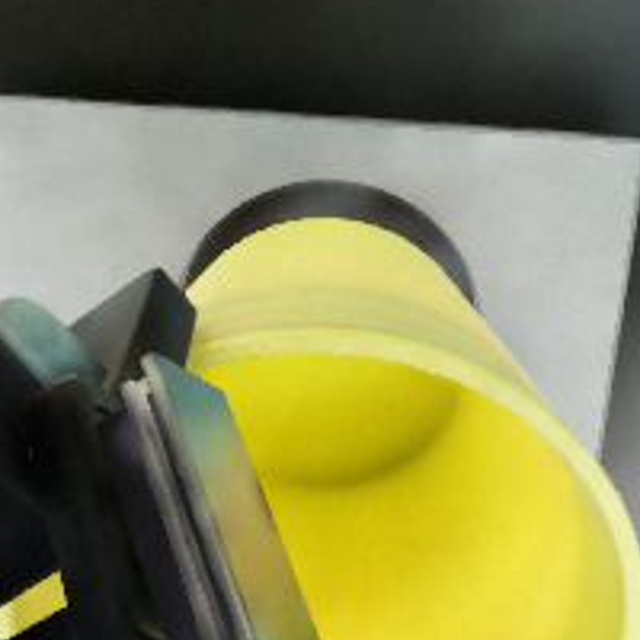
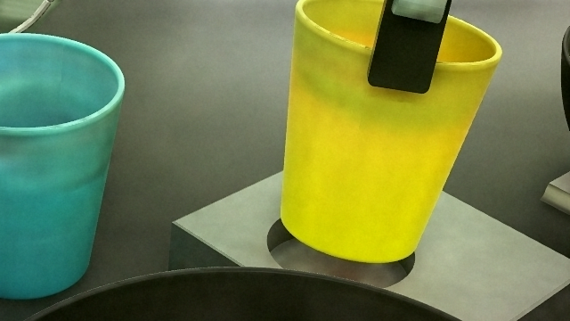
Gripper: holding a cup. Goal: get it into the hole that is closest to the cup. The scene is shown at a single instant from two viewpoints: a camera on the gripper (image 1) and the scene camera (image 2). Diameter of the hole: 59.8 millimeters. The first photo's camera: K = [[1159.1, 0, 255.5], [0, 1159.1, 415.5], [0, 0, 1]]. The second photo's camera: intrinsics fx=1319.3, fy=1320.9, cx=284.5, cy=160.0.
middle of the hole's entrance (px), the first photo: [324, 335]
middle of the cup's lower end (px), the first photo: [323, 358]
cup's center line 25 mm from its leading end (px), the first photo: [322, 415]
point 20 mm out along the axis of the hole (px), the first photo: [322, 358]
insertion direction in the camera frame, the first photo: [0.07, -0.27, 0.96]
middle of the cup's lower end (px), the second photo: [347, 231]
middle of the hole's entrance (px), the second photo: [341, 247]
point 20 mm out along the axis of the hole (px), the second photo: [347, 204]
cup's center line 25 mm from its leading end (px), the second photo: [361, 174]
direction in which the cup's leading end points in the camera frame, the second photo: [-0.20, 0.91, 0.37]
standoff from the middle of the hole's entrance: 6.2 mm
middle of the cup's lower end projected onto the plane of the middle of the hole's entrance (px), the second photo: [345, 244]
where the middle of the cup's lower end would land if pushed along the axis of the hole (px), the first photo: [323, 351]
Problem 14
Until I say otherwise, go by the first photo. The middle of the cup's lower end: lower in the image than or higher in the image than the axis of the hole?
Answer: lower
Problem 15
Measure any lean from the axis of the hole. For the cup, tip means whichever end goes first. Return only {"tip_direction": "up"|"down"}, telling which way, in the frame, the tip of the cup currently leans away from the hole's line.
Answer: {"tip_direction": "up"}
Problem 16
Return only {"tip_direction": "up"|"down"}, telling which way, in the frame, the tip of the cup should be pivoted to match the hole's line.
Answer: {"tip_direction": "down"}
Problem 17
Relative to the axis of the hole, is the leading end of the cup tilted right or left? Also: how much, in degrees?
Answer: left, 1 degree
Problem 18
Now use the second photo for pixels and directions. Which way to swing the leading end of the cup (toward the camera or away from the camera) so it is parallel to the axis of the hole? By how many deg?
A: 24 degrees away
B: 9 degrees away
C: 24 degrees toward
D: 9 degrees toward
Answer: B
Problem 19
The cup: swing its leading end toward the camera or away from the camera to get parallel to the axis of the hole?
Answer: away
